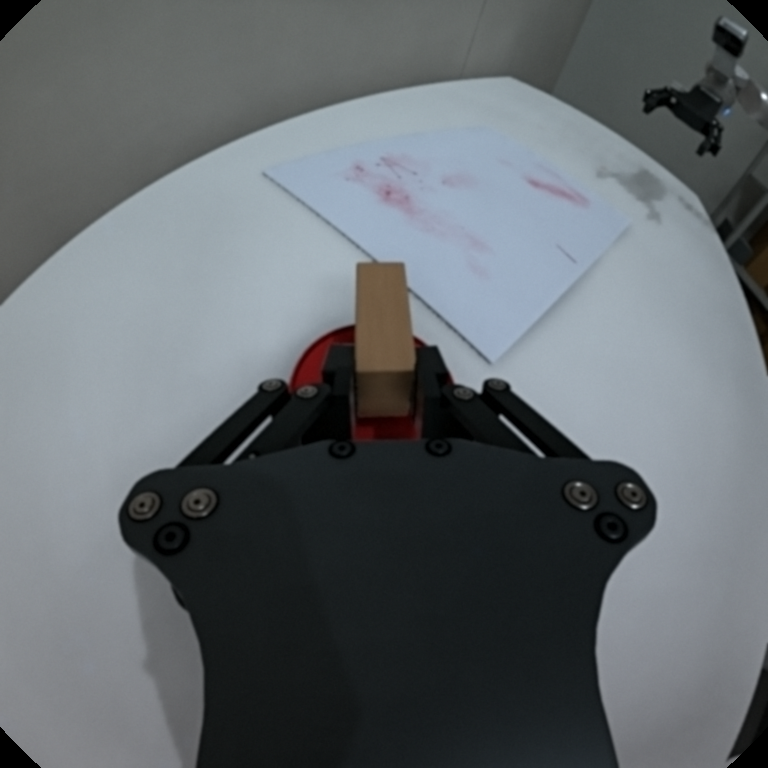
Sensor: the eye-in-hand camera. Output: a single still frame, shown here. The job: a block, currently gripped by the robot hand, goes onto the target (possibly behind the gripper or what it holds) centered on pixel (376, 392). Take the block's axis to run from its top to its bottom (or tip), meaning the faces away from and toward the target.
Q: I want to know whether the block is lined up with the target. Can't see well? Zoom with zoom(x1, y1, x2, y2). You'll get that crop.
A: zoom(190, 230, 540, 580)
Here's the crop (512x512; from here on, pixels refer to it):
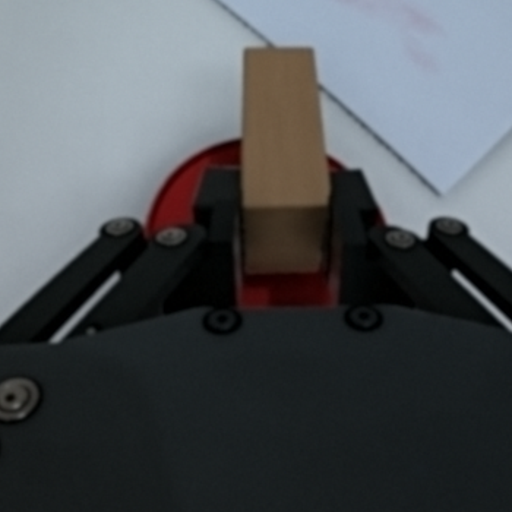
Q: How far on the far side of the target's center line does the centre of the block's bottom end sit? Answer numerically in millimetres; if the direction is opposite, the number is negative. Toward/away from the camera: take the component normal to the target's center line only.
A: 11
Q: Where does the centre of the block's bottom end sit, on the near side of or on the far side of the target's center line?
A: Far side
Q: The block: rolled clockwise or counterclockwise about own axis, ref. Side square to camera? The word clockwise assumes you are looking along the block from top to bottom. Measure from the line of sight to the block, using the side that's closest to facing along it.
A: Counterclockwise
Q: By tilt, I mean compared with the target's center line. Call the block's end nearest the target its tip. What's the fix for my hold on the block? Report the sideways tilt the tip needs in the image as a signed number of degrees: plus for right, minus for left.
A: -8°
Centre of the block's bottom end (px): [278, 193]
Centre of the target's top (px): [272, 237]
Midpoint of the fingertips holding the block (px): [282, 192]
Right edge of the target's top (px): [391, 276]
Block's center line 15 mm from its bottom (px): [280, 157]
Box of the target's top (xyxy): [144, 136, 392, 361]
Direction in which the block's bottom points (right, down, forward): [-0.03, 0.50, 0.87]
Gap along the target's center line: 3 mm
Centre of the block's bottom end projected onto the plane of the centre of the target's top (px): [276, 199]
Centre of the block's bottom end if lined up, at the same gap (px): [274, 232]
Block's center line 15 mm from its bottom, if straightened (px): [289, 159]
